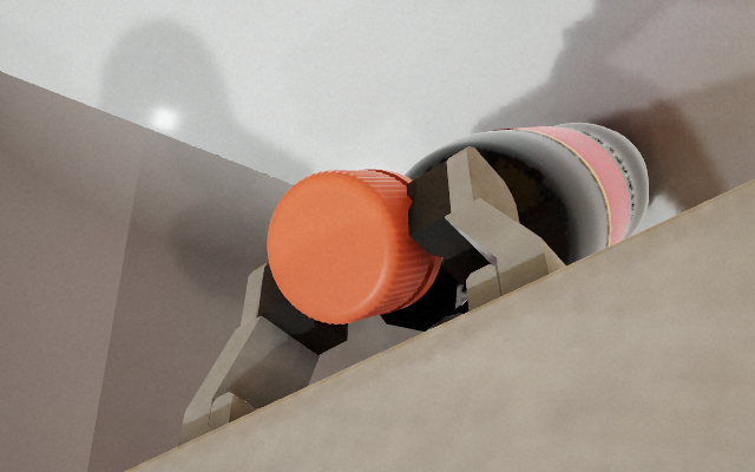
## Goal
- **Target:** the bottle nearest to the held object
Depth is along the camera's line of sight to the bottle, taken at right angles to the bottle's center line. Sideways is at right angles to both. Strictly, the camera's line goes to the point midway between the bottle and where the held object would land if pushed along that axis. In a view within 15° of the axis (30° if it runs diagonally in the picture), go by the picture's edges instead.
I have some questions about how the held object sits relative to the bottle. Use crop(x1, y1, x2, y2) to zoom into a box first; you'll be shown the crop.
crop(200, 0, 580, 380)
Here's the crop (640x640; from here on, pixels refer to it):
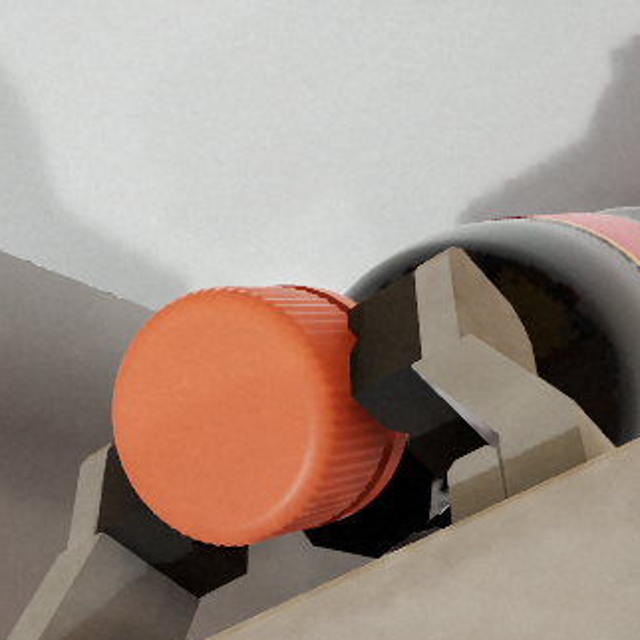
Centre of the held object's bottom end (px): (299, 405)
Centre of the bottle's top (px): (351, 470)
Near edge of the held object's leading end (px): (401, 357)
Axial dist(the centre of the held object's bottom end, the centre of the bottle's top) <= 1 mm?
No
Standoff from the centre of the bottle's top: 11.5 mm
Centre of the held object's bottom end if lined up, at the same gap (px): (316, 488)
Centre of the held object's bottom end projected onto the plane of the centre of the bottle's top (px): (336, 392)
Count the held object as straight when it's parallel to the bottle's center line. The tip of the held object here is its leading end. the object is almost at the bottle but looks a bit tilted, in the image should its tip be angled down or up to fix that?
its tip should be angled up.
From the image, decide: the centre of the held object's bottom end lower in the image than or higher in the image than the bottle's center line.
Higher
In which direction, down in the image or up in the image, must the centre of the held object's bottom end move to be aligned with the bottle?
Down
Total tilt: 5.9°
